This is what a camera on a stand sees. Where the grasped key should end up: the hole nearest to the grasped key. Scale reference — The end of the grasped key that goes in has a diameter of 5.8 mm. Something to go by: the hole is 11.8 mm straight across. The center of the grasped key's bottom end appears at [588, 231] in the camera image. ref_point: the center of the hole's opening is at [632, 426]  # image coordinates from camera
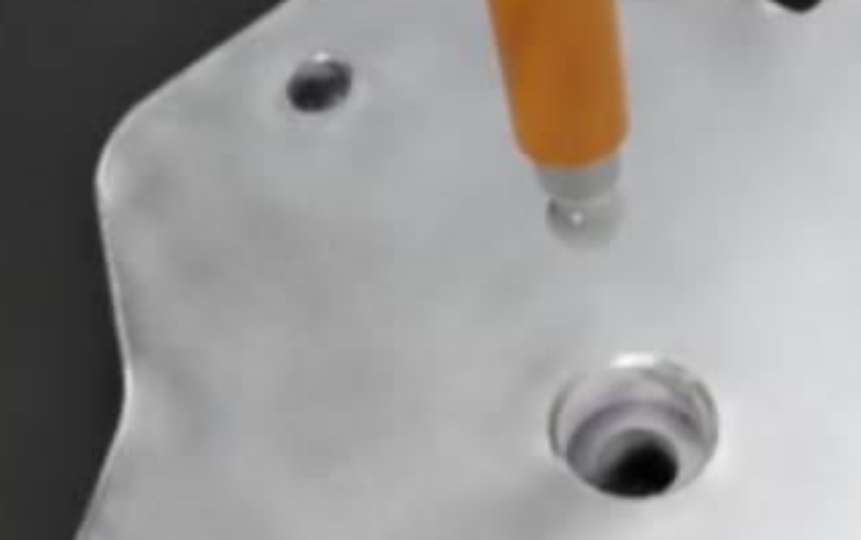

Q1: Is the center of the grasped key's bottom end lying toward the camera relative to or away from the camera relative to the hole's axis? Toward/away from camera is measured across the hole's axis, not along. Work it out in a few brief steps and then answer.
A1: Bottom at [588, 231], hole at [632, 426]
Gap along the axis ≈ 21.0 mm
Pushed straight in, it lands at [610, 374]
Its miss has a component of 53.7 px away from the camera
Scale that way ≈ 11.01 px/mm
Offset = 53.7 / 11.01 = 4.9 mm
Answer: away
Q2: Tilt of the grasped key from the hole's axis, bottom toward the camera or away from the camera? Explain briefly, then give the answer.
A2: Bottom at [588, 231]
10 mm back along its center line: [573, 138]
If it were straight, that would be at [576, 148]
The difference has a component of 10.4 px away from the camera
At about 11.97 px/mm, that's 10.4 / 11.97 = 0.9 mm
Its top leans asin(0.9 / 10) = 5° that way, so its bottom points toward the camera
Answer: toward
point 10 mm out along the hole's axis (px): [623, 363]
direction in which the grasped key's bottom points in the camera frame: [0.30, 0.59, 0.75]
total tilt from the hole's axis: 5 deg
